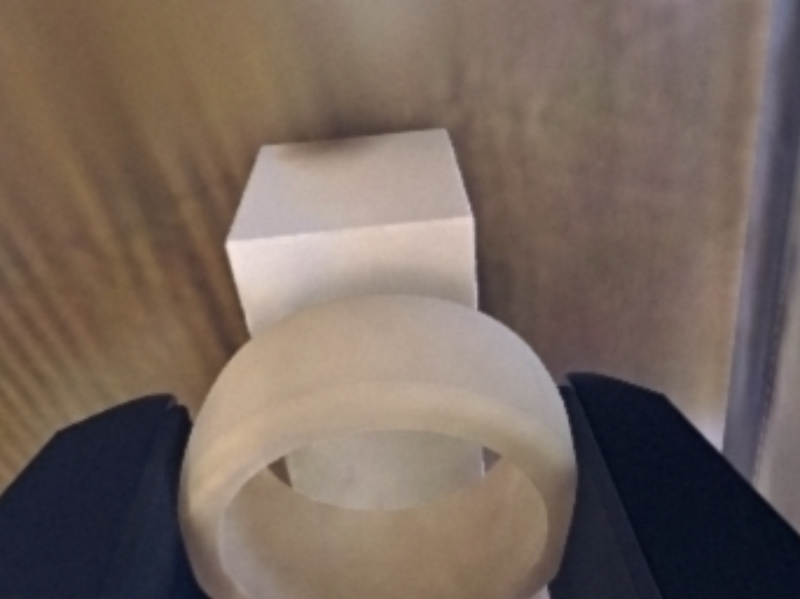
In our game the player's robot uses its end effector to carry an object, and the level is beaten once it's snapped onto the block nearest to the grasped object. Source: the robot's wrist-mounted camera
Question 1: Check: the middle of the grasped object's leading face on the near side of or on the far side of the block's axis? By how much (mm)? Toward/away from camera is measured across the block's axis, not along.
Near side, 8 mm

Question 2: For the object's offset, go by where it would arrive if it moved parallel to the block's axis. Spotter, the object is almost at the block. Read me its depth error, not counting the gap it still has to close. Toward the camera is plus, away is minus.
+8 mm

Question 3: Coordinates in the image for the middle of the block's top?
(378, 409)

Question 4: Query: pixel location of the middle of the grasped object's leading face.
(385, 423)

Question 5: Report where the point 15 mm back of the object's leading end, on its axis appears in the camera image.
(386, 541)

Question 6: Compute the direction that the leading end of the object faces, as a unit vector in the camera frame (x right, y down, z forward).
[-0.08, -0.49, 0.87]

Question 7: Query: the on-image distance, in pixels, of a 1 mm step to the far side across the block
5.1

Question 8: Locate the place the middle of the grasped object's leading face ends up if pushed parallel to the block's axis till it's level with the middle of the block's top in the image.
(383, 366)

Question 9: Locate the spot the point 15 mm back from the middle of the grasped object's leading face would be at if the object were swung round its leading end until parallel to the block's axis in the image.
(389, 541)
